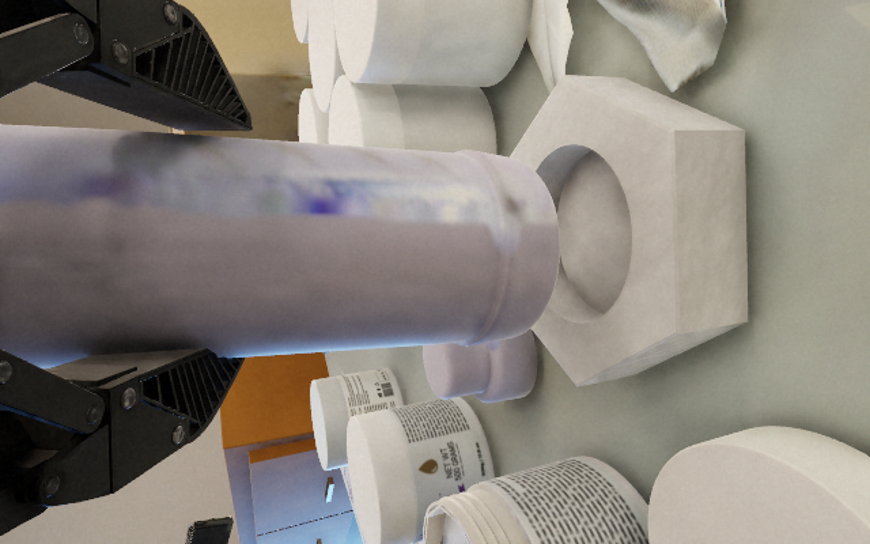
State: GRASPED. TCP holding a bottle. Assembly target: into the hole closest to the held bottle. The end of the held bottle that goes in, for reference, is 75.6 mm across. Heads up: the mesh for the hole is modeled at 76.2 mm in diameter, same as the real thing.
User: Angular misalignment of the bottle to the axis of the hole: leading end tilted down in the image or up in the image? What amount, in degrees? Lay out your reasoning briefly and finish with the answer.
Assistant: Leading end at (511, 248)
50 mm back along its center line: (397, 248)
If it were straight, that would be at (396, 259)
The difference has a component of 10.7 px up in the image
At about 2.66 px/mm, that's 10.7 / 2.66 = 4.0 mm
Its rear end leans asin(4.0 / 50) = 5° that way, so its leading end points down in the image
=> 5° down

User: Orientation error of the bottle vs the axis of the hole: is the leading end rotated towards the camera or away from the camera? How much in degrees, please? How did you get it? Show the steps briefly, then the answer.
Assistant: If it were straight, the bottle would be seen about 60° from end-on
It's seen about 58° from end-on
Its rear end leans 60 - 58 = 2° towards the camera, so its leading end points away from the camera
=> 2° away

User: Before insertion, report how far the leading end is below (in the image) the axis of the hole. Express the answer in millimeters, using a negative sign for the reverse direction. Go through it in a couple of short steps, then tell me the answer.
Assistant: Leading end at (511, 248), hole at (569, 235)
Gap along the axis ≈ 28.8 mm
Pushed straight in, it lands at (569, 243)
Its miss has a component of 8.1 px down in the image
Scale that way ≈ 2.32 px/mm
Offset = 8.1 / 2.32 = 3.5 mm
=> 3.5
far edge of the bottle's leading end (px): (472, 251)
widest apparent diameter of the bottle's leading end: 166 px
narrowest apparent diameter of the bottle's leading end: 91 px
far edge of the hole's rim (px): (523, 239)
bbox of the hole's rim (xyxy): [522, 144, 631, 322]
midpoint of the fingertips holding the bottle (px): (230, 247)
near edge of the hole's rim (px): (631, 228)
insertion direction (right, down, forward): [0.93, -0.10, 0.37]
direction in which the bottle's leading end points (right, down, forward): [0.91, -0.02, 0.41]
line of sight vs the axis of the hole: 54°
